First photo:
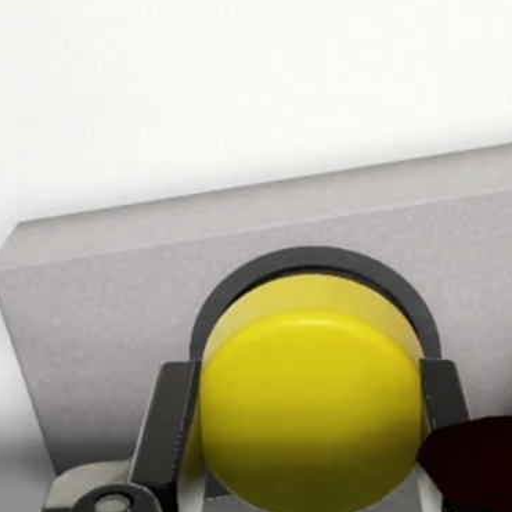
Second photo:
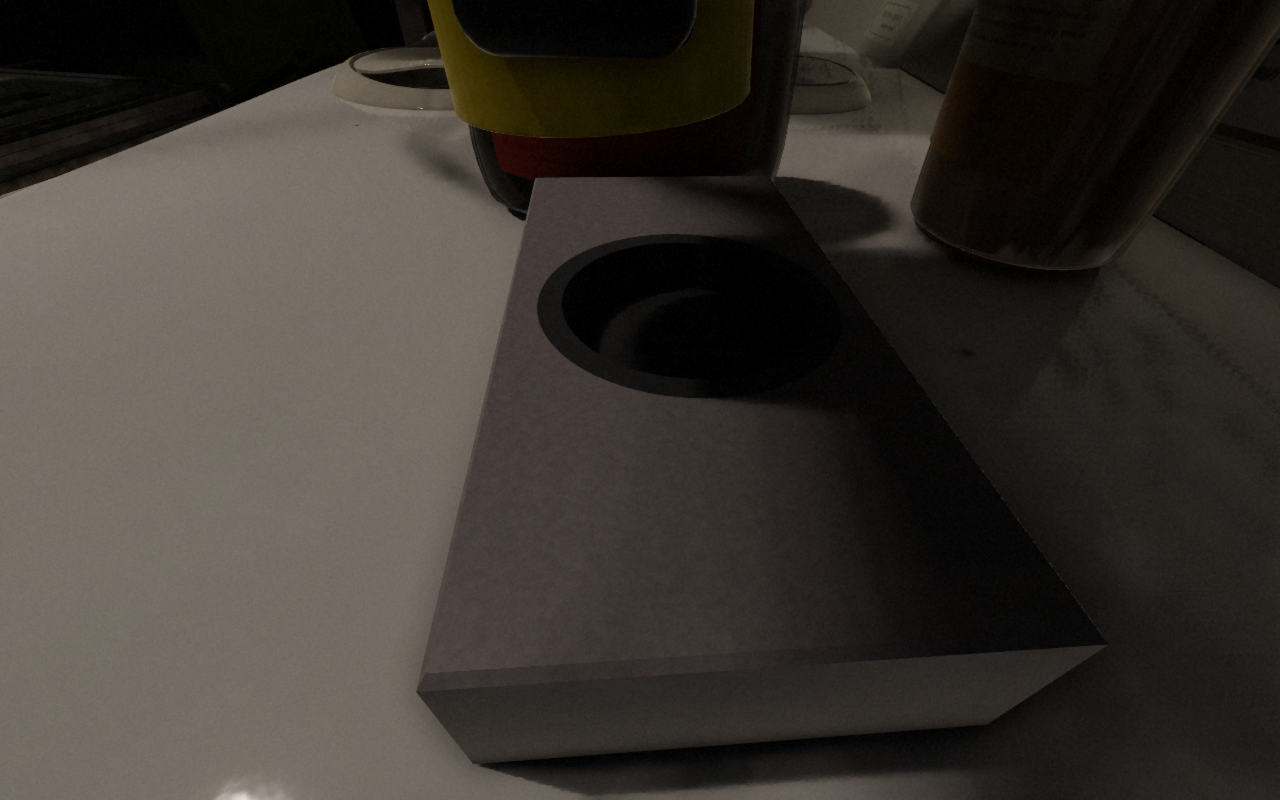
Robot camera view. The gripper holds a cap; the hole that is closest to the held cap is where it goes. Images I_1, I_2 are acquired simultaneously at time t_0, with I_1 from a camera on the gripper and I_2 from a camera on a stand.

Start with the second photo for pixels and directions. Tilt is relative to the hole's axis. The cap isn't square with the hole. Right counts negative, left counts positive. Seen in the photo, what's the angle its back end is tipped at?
4°
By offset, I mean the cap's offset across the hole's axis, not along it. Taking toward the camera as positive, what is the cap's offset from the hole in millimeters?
-2.2 mm
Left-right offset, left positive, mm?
13.9 mm
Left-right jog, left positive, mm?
-13.9 mm
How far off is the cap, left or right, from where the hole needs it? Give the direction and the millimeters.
13.9 mm left
